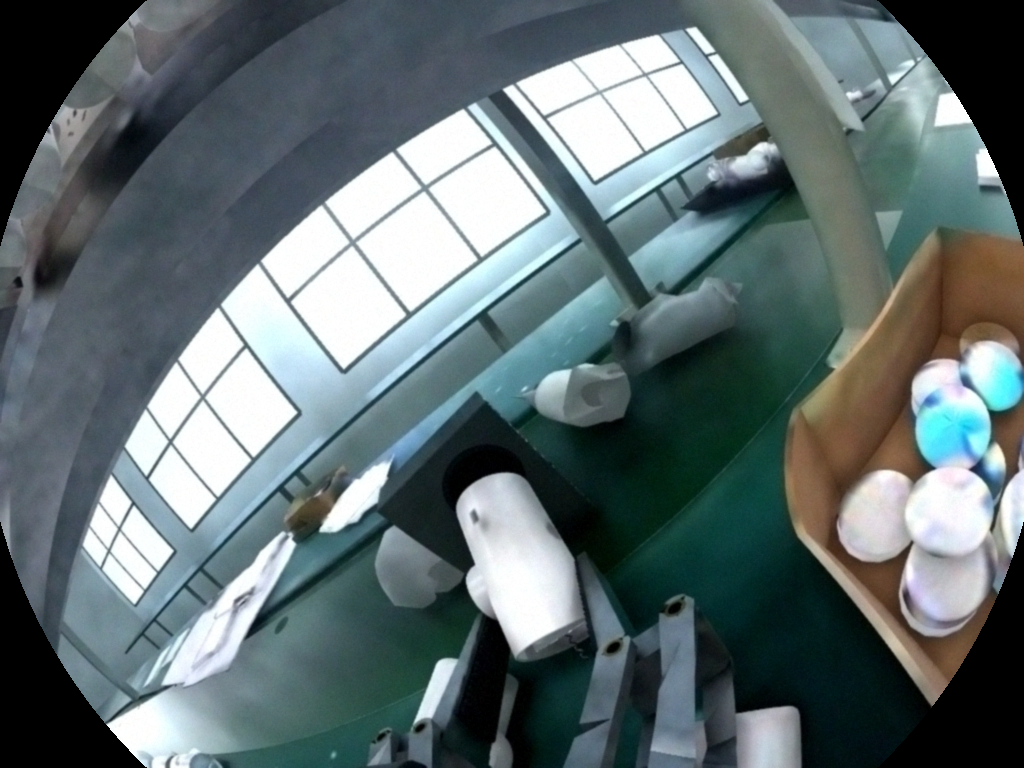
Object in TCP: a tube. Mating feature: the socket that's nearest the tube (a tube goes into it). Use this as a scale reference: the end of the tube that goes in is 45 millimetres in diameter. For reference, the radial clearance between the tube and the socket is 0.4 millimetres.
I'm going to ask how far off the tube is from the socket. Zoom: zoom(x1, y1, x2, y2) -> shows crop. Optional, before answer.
zoom(390, 360, 750, 720)
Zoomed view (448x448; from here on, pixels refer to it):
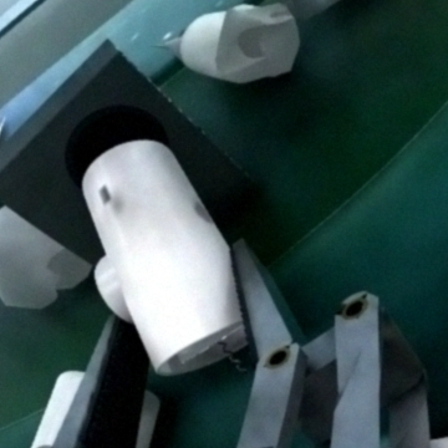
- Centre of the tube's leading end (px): (127, 172)
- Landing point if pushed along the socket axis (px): (119, 155)
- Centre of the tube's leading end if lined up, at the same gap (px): (125, 171)
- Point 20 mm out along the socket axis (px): (126, 173)
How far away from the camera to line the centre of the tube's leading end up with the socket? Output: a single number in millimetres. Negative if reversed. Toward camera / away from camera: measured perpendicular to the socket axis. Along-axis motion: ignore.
-1
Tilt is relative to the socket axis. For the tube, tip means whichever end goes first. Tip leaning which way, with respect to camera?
Toward the camera.
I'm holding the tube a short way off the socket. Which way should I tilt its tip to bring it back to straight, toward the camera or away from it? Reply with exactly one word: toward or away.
away
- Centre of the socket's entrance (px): (118, 154)
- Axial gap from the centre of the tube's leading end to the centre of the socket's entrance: 19 mm
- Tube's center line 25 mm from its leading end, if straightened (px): (140, 199)
